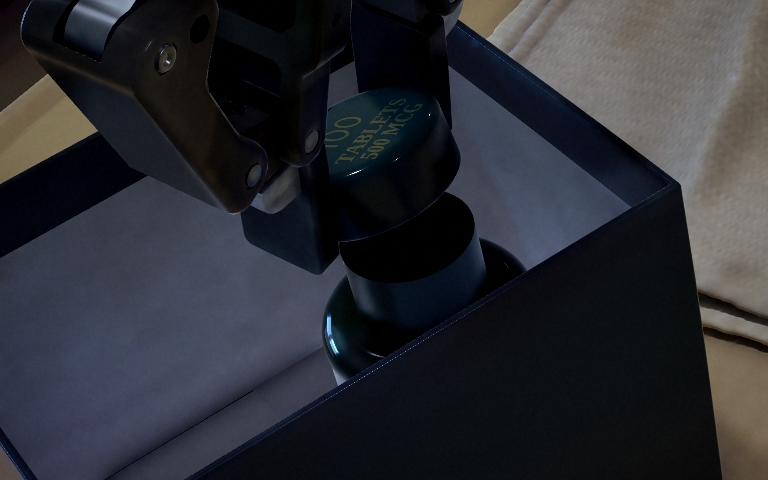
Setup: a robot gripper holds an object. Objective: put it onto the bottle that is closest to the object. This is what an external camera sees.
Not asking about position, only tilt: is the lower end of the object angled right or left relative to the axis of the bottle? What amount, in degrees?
right, 9°
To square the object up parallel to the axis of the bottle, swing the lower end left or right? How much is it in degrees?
left, 9°
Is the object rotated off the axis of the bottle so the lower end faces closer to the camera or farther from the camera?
closer
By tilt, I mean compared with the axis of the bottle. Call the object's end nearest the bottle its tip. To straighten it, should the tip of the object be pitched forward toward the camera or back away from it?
The tip should be pitched back away from the camera.
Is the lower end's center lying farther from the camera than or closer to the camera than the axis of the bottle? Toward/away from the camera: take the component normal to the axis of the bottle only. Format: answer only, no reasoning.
farther
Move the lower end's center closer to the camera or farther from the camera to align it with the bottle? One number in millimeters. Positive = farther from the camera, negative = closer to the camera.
-8.5
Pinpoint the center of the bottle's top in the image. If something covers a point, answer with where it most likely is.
[406, 234]
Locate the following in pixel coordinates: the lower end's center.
[380, 189]
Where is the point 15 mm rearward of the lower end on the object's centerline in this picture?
[353, 134]
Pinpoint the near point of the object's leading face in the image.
[388, 231]
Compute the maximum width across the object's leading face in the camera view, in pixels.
176 px
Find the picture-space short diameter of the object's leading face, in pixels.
81 px
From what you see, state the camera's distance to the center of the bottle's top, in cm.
44.4 cm
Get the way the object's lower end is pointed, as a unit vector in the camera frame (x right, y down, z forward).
[0.39, 0.78, 0.48]
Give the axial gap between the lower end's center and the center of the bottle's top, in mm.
7.5 mm
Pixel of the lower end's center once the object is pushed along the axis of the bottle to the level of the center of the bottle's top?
[387, 214]
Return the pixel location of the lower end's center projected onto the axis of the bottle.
[399, 209]
